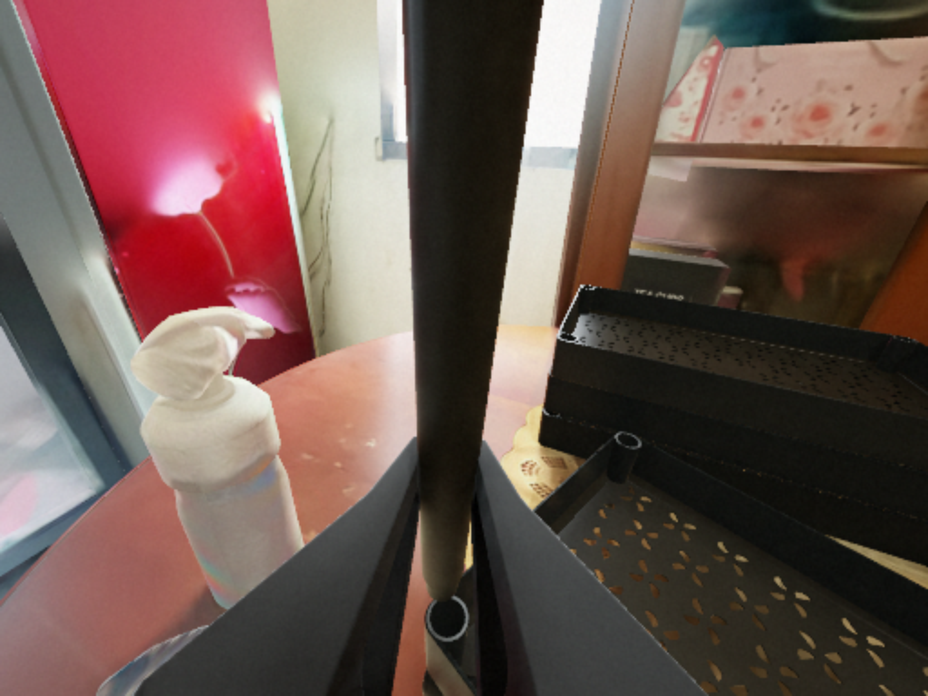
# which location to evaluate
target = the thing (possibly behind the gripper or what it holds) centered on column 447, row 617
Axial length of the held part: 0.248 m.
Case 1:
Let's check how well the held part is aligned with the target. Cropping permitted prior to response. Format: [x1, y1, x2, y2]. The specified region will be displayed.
[310, 490, 500, 680]
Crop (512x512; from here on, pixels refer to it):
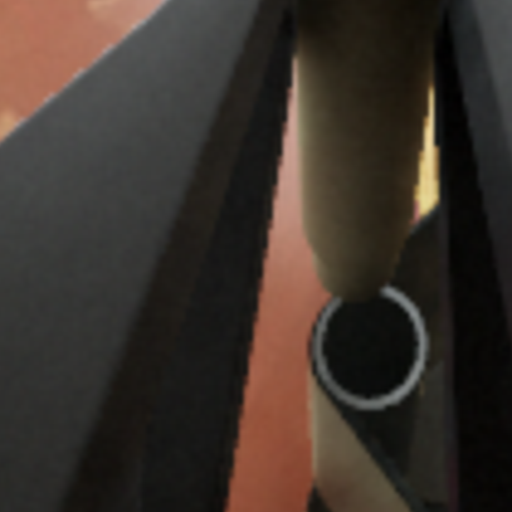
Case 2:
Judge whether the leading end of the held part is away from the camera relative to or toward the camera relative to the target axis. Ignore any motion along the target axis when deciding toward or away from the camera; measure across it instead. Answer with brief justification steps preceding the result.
Lower end at (355, 254), target at (370, 343)
Gap along the axis ≈ 6.3 mm
Pushed straight in, it lands at (353, 277)
Its miss has a component of 64.5 px away from the camera
Scale that way ≈ 6.88 px/mm
Offset = 64.5 / 6.88 = 9.4 mm
Answer: away
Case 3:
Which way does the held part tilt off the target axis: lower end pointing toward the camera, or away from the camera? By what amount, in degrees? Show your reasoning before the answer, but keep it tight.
Lower end at (355, 254)
50 mm back along its center line: (363, 102)
If it were straight, that would be at (368, 30)
The difference has a component of 66.9 px toward the camera
At about 6.53 px/mm, that's 66.9 / 6.53 = 10.2 mm
Its upper end leans asin(10.2 / 50) = 12° that way, so its lower end points away from the camera
Answer: 12 deg away
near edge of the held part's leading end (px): (351, 304)
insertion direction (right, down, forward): [-0.06, 0.89, 0.44]
